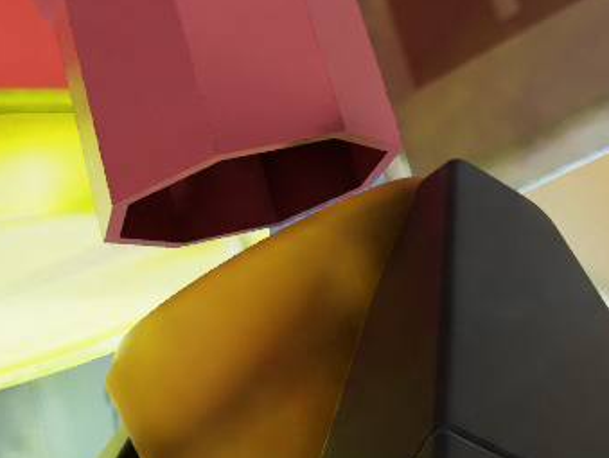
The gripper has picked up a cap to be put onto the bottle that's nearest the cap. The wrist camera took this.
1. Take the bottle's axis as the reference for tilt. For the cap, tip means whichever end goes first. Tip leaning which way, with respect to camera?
Toward the camera.
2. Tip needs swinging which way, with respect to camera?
Away from the camera.
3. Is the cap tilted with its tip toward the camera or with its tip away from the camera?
It's tilted 3° with its tip toward the camera.
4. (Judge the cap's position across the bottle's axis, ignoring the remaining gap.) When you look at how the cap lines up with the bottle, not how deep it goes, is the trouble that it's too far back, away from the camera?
No
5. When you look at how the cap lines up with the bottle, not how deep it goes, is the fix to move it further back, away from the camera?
Yes
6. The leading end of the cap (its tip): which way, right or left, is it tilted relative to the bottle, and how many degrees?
Left, 13°
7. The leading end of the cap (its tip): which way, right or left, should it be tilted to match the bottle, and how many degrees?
Right, 13°
